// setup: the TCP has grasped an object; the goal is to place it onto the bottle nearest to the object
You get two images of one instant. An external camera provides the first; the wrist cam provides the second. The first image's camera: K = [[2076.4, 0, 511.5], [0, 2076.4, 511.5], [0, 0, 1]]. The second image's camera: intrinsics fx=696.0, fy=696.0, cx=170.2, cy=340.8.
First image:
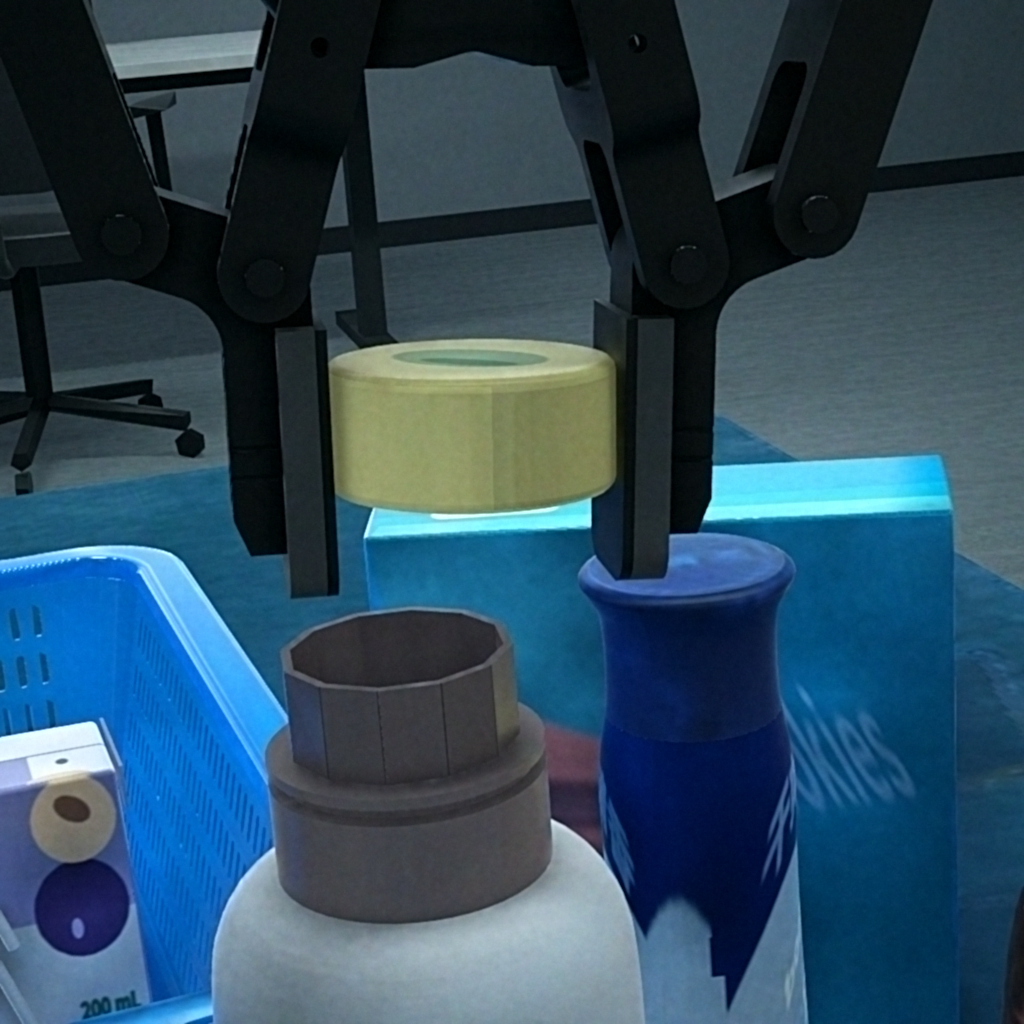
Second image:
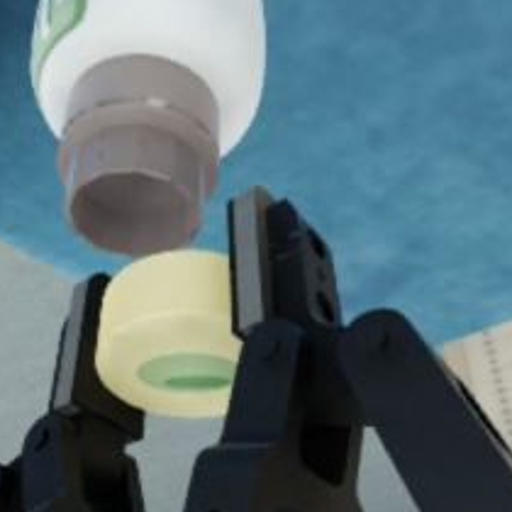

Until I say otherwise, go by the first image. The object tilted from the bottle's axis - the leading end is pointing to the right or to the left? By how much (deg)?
3° left

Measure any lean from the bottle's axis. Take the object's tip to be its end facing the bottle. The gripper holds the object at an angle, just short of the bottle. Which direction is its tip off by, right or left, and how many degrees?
Left, 3 degrees

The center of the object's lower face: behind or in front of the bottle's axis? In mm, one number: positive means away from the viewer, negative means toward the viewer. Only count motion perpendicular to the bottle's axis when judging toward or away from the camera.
-8.1

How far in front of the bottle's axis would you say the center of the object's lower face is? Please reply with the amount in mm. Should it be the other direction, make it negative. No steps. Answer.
8.1

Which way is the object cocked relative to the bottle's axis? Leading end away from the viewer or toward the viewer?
toward

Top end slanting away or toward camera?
away

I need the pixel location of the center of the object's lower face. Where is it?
x=472, y=485

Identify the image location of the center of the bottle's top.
x=395, y=646

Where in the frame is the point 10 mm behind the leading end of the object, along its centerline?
x=470, y=414

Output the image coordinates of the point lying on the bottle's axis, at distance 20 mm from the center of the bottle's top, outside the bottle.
x=383, y=516

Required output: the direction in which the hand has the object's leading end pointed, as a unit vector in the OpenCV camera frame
[0.02, 0.98, 0.22]

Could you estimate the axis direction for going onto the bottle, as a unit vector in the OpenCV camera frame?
[0.07, 0.95, 0.29]

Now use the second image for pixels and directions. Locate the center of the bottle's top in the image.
x=133, y=217

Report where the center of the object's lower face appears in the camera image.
x=191, y=307

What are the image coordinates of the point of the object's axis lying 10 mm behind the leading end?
x=190, y=343

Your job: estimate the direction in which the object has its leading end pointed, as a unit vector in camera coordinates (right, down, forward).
[0.04, -0.81, 0.58]

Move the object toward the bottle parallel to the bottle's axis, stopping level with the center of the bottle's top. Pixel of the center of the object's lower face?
x=195, y=218

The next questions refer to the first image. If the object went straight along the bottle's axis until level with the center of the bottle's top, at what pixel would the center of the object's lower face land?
x=485, y=658
